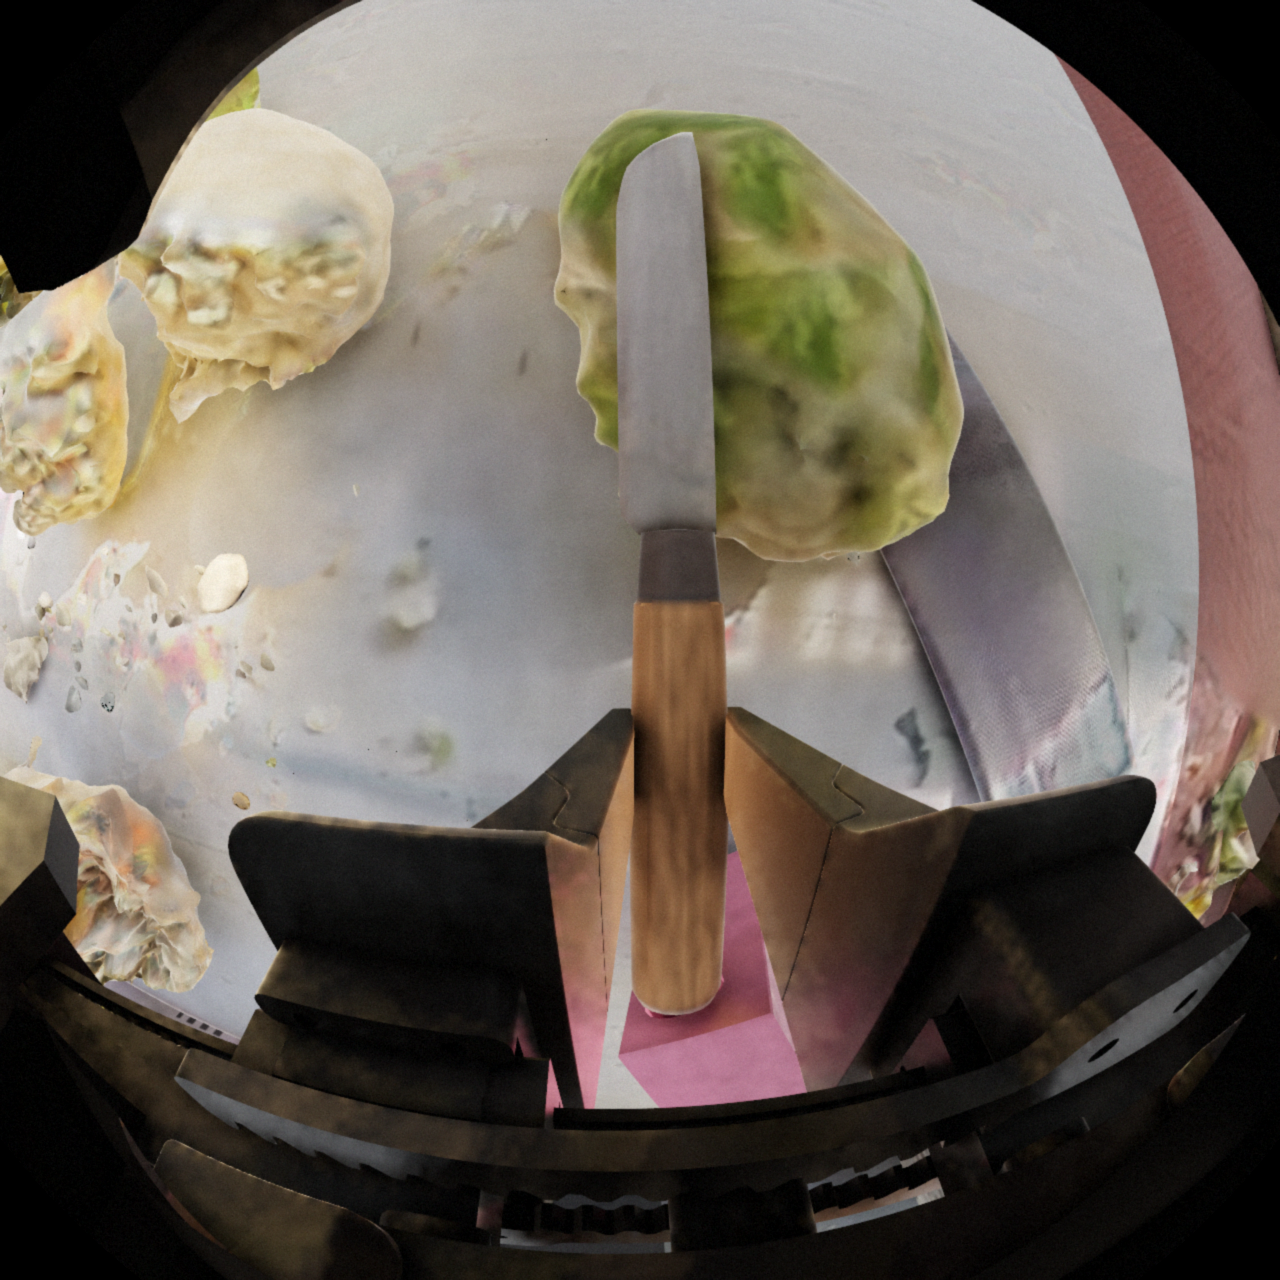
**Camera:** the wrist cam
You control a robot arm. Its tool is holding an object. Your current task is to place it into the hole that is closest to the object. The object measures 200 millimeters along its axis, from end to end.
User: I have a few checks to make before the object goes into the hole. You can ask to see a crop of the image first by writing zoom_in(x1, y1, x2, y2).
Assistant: zoom_in(470, 730, 860, 1120)
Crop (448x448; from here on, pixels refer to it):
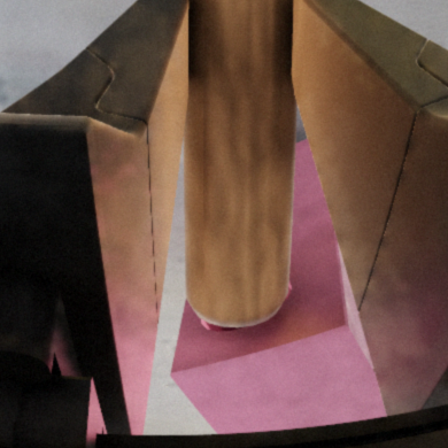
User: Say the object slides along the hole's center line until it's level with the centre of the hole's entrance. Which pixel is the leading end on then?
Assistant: (245, 322)
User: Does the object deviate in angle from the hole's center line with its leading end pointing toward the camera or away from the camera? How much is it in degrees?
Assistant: Away, 14°
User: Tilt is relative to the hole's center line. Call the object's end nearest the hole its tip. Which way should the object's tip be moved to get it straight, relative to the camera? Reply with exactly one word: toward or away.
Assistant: toward
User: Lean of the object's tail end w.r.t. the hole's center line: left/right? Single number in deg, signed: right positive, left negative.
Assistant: 22
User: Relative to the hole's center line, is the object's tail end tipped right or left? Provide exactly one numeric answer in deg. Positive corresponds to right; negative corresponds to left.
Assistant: 22
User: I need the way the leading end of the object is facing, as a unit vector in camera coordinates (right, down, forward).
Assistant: [0.02, 0.99, 0.15]
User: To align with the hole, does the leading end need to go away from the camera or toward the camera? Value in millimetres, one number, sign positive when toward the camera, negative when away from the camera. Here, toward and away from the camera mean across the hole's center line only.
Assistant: -7
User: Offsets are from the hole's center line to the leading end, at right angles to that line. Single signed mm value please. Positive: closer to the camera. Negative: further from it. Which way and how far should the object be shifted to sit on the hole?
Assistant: -7
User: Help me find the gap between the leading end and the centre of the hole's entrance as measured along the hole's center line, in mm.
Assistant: 5 mm
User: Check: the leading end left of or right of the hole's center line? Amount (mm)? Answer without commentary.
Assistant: Left, 2 mm
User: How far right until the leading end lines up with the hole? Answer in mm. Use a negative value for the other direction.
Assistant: 2
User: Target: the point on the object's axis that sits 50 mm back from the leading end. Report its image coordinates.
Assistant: (239, 112)
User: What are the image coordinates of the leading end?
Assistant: (236, 308)
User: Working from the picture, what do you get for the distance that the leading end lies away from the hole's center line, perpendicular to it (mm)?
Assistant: 7 mm
